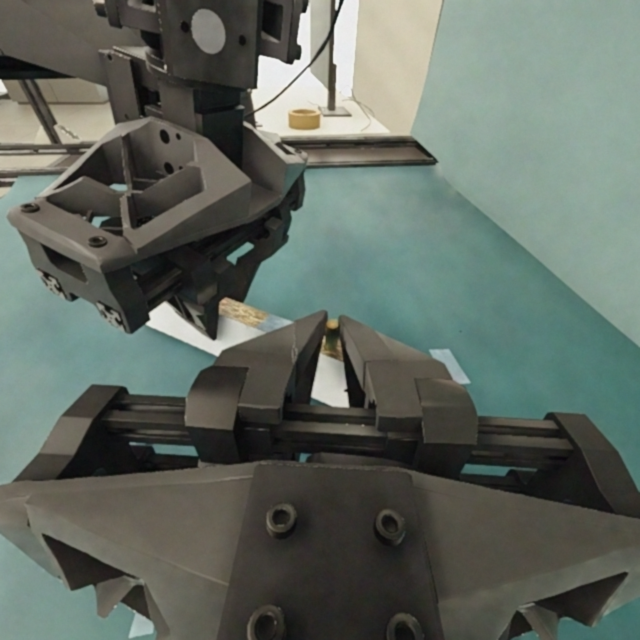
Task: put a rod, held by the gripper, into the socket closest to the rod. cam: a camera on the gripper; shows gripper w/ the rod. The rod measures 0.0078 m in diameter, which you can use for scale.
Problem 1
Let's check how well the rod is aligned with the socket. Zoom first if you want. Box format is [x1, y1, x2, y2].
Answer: [290, 280, 390, 380]
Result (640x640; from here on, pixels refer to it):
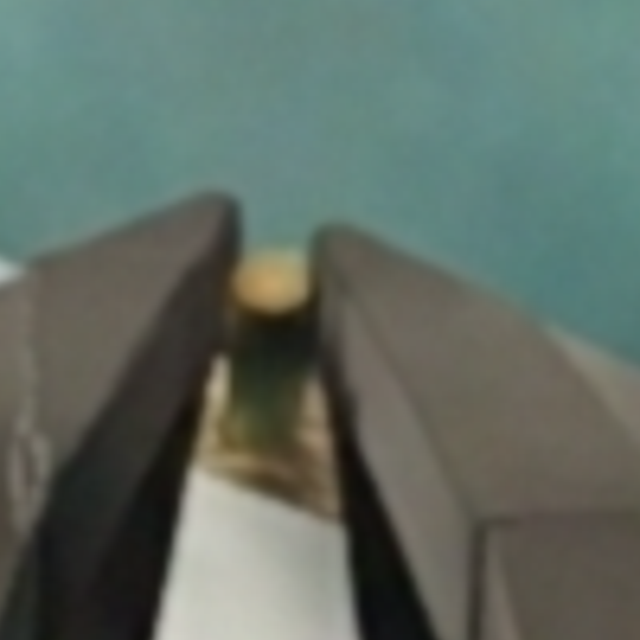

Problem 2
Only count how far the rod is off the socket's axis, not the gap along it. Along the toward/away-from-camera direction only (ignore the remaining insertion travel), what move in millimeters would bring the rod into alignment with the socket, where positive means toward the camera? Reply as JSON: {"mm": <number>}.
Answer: {"mm": -3}

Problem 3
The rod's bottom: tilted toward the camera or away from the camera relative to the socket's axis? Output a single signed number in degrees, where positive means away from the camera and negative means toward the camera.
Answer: 10.9

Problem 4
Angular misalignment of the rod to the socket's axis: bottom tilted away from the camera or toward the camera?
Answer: away

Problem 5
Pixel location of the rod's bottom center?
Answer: (261, 428)

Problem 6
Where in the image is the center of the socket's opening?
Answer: (255, 425)

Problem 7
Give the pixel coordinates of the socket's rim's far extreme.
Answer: (258, 393)

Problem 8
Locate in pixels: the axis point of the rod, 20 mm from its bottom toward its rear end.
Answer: (271, 310)

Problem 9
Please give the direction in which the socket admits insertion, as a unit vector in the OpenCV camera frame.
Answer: [-0.02, 0.71, 0.70]

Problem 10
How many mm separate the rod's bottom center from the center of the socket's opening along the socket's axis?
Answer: 3 mm

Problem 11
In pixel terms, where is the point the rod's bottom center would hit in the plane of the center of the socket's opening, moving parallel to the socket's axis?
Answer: (260, 452)

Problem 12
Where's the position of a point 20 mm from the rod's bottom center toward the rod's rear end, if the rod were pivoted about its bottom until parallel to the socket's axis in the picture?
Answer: (273, 275)
